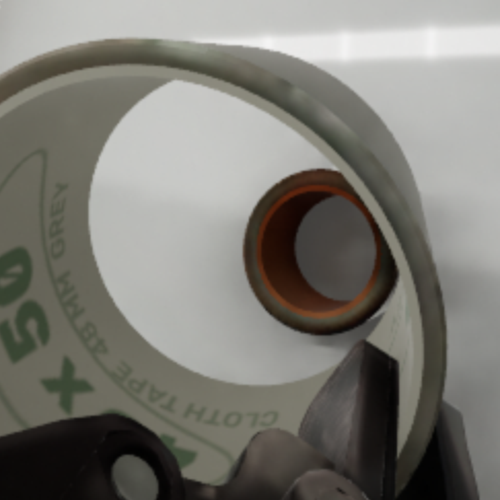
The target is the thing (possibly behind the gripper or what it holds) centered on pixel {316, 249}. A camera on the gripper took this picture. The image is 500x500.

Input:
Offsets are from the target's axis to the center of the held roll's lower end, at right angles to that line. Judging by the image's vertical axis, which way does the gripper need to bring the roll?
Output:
Down
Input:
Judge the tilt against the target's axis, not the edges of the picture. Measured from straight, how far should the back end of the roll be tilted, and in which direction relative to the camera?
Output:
13.0°, away from the camera
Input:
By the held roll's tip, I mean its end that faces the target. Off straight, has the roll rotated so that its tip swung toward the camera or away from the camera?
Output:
Away from the camera
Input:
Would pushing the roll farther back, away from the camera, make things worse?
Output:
Yes
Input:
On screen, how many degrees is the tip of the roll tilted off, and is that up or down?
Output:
18.8°, up
